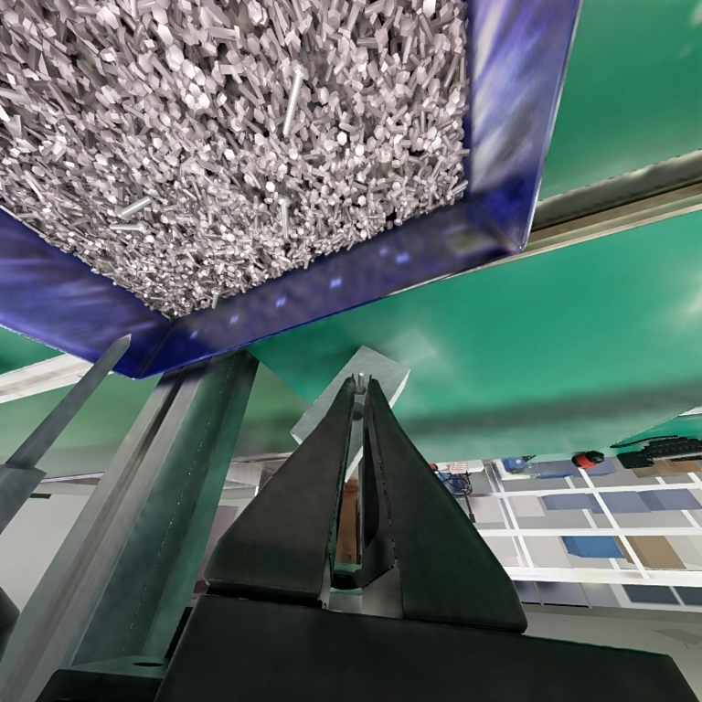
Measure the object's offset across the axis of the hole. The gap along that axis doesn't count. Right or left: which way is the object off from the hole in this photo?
It's off to the right.
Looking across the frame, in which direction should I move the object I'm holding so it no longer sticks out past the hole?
To the left.
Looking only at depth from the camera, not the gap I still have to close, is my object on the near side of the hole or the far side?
It's on the far side.
